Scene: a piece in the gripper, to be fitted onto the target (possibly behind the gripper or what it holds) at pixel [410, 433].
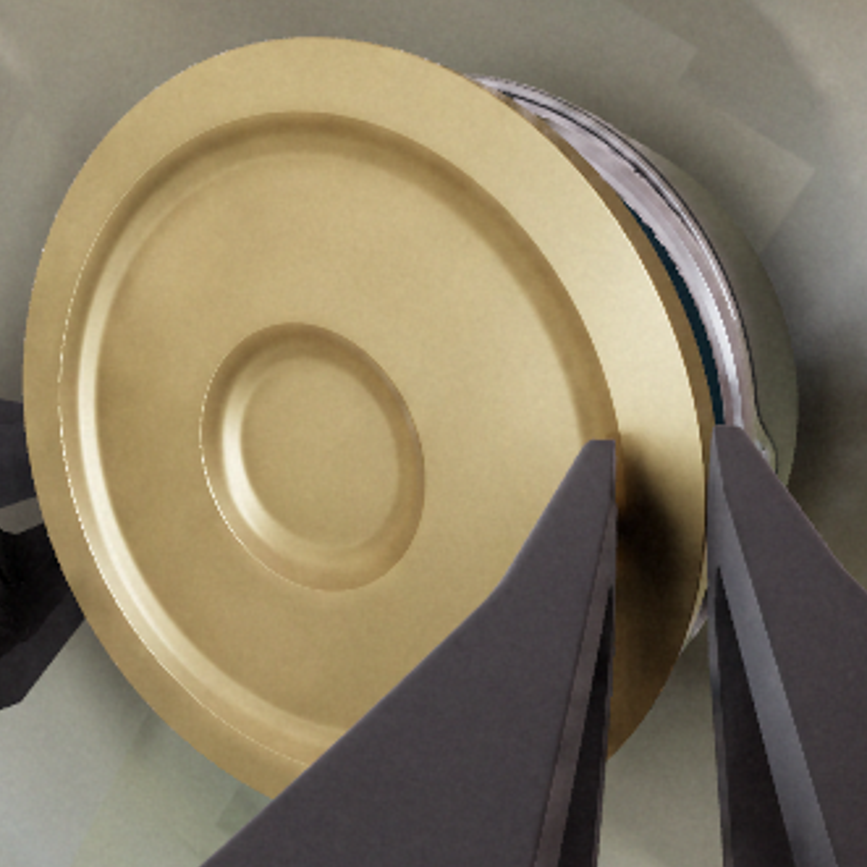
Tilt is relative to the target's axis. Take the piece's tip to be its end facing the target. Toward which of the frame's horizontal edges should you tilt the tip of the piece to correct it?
Toward the bottom edge
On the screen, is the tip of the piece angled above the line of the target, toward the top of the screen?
Yes
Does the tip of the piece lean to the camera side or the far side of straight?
It leans to the camera side, by 3°.
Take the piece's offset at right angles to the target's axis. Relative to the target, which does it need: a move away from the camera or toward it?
toward
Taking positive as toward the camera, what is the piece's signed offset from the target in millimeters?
-1.3 mm
